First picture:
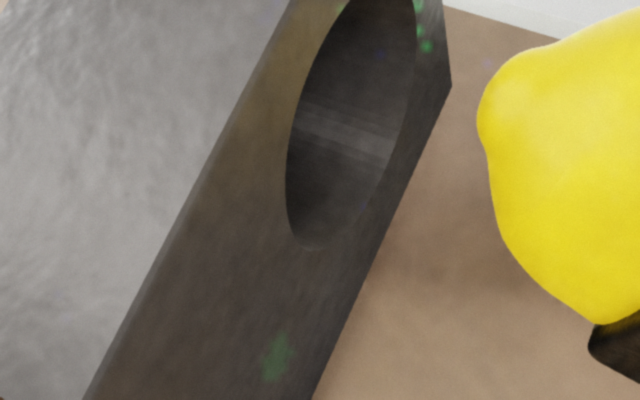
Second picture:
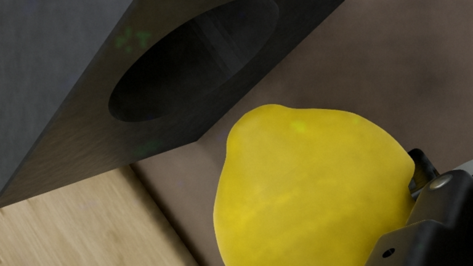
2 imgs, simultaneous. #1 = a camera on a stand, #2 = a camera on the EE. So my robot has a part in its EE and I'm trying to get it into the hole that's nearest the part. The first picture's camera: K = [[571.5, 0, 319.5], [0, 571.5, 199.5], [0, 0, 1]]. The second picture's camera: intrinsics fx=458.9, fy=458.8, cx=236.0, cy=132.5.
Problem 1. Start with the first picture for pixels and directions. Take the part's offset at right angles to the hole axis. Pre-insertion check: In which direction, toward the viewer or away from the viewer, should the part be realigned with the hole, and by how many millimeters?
Away from the viewer, 6.3 mm

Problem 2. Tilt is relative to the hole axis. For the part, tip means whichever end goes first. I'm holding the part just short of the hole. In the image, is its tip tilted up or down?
Up

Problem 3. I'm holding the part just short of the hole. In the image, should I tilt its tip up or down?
Down

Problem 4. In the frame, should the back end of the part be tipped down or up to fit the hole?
up

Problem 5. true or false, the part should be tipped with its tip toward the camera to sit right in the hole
false

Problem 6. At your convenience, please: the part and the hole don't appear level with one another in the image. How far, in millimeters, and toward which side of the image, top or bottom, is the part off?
Toward the top, 16.2 mm

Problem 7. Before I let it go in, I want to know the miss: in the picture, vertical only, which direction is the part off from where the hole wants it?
Up

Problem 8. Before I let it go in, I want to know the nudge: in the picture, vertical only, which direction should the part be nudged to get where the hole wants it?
Down
